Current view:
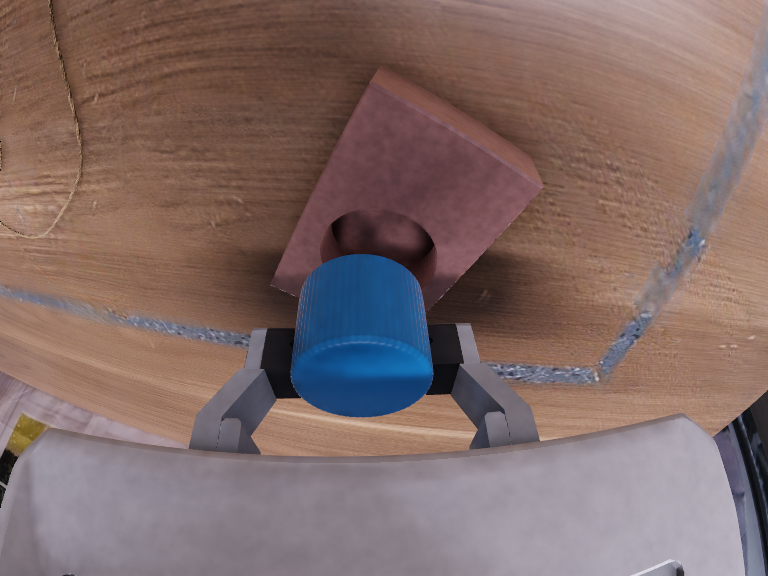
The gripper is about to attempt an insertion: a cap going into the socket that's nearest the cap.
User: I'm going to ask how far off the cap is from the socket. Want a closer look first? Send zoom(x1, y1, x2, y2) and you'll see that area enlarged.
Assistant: zoom(230, 120, 500, 390)
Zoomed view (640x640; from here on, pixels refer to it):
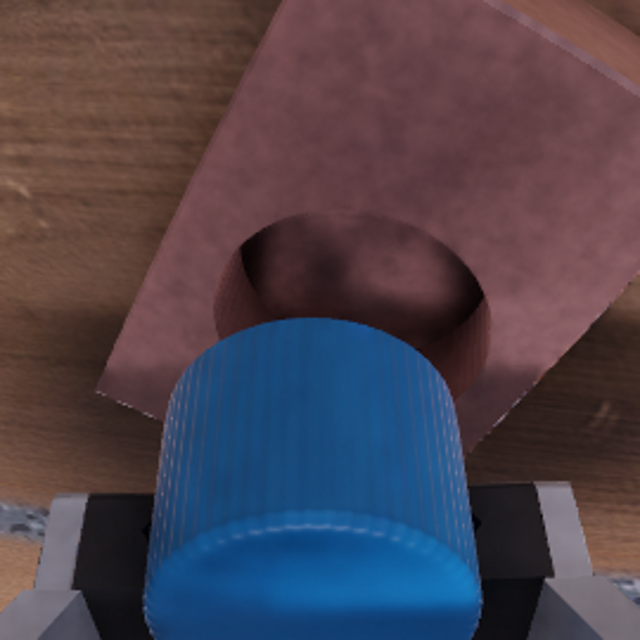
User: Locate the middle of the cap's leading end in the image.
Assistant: [311, 432]
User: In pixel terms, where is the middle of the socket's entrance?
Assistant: [350, 328]
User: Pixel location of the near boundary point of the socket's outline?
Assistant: [376, 213]
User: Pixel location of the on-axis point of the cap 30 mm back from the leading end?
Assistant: [312, 606]
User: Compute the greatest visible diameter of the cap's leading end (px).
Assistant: 289 px
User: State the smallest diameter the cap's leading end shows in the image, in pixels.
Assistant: 206 px
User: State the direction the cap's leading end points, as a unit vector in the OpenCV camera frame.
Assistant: [-0.05, -0.68, 0.73]
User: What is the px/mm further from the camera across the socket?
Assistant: 4.6
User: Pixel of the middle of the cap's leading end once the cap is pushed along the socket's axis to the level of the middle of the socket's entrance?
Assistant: [336, 316]
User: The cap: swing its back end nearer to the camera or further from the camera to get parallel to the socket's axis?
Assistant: Further
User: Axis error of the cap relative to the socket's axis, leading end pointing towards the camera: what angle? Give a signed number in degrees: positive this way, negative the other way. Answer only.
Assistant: -3
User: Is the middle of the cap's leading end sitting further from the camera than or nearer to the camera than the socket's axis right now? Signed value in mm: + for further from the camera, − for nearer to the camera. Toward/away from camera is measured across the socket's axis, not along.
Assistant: -1.8
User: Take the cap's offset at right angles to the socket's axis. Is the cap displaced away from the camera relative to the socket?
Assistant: No
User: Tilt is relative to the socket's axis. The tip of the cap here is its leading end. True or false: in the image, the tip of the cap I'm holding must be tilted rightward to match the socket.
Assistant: True
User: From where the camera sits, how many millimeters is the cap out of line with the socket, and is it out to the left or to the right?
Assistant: 2.7 mm, to the left
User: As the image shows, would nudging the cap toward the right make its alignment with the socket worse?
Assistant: No
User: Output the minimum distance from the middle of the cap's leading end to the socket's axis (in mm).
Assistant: 3.3 mm
